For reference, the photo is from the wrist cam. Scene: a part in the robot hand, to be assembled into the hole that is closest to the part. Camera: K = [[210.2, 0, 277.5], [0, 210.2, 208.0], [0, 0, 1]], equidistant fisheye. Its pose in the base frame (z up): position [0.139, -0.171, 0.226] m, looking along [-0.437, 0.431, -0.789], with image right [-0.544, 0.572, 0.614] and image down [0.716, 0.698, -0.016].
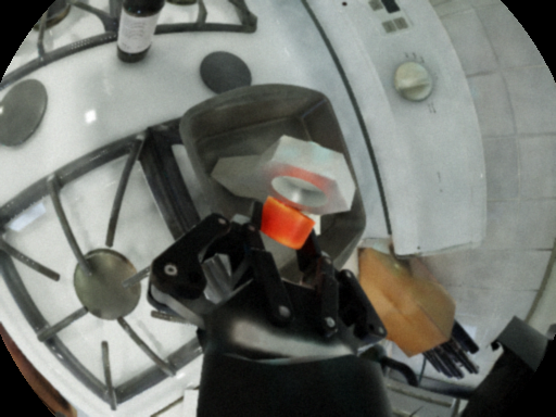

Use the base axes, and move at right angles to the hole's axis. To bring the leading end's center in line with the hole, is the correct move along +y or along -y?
-y
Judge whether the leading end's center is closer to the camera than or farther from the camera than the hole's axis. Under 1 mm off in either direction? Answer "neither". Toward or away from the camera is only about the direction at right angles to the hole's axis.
farther
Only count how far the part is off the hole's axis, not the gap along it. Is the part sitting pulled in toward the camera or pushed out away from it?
Pushed out away from the camera, 13.6 mm.
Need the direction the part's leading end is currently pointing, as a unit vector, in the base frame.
[-0.86, -0.36, 0.37]
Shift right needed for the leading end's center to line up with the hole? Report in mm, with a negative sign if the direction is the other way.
+0.3
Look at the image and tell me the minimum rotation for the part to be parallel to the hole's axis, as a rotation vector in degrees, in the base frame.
[6, -21, -7]
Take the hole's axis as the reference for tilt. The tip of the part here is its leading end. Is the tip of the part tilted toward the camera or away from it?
toward
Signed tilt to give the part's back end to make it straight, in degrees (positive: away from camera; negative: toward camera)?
-21°
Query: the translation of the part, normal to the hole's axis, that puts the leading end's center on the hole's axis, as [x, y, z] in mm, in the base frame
[2.3, -7.8, 10.9]
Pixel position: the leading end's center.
(292, 208)
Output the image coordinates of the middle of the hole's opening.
(299, 192)
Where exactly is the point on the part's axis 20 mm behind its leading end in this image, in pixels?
(280, 230)
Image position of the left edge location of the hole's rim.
(271, 182)
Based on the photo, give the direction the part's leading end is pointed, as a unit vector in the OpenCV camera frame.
[0.49, -0.87, -0.07]
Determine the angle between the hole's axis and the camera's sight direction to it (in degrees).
66°
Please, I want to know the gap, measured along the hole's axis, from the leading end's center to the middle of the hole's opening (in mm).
9.0 mm
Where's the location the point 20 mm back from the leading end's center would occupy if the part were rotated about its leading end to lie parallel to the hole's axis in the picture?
(283, 231)
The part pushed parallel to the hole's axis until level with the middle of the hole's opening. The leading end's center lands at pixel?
(296, 198)
